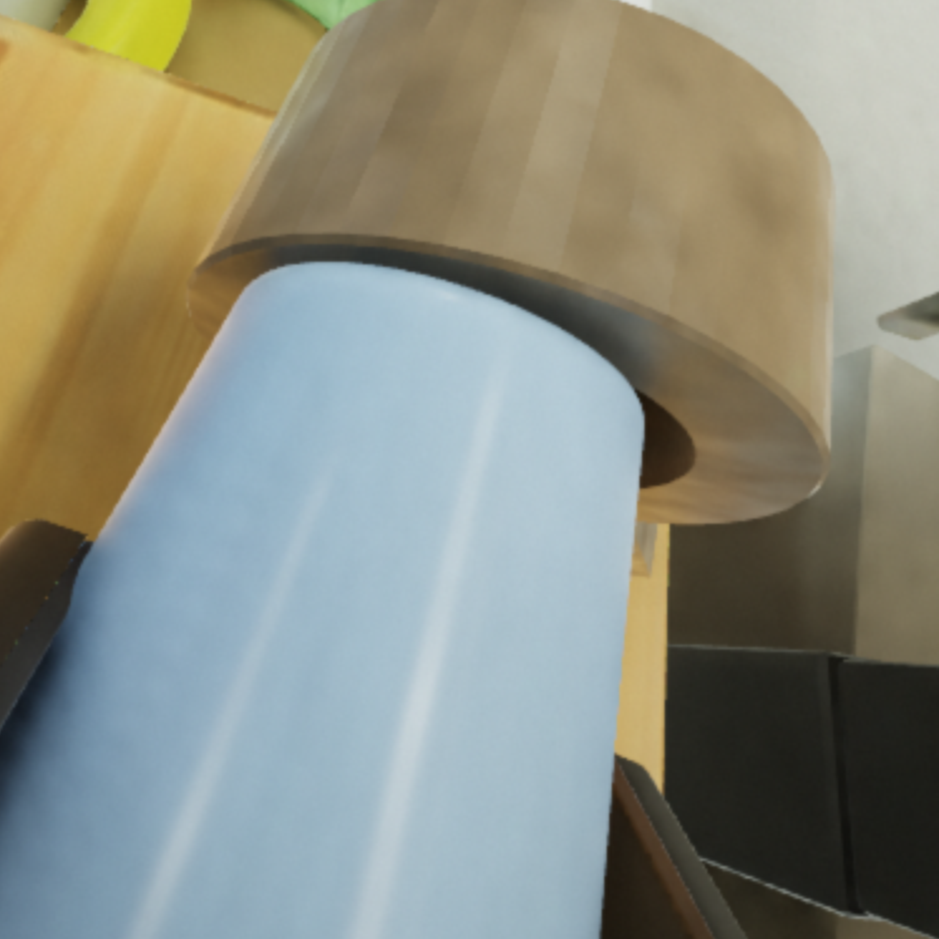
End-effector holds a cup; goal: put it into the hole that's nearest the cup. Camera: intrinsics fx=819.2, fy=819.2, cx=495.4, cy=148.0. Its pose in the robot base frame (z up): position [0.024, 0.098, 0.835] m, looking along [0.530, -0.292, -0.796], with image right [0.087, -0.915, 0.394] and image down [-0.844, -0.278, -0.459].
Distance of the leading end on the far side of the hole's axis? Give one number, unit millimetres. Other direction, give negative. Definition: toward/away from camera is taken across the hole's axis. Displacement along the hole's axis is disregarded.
-13.6
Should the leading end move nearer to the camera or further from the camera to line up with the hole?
further
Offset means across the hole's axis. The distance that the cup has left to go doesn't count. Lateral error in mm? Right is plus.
-5.8 mm
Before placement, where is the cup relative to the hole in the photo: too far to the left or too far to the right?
It's too far to the left.
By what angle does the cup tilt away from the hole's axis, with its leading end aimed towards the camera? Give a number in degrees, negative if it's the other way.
1
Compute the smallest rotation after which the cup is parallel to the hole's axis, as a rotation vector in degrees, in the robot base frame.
[0, 1, 0]
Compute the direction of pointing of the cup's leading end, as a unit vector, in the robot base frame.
[0.98, -0.19, 0.01]
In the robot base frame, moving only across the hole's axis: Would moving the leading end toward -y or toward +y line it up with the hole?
-y
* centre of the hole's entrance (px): (487, 414)
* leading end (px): (440, 363)
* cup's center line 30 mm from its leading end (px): (314, 751)
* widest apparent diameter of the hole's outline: 417 px
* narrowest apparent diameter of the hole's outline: 135 px
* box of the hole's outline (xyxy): [293, 314, 694, 489]
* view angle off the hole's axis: 72 degrees
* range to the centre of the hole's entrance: 9.2 cm
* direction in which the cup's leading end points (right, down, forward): [0.26, -0.78, 0.56]
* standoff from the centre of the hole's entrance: 1.1 mm
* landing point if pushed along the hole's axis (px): (444, 352)
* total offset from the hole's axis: 14.8 mm
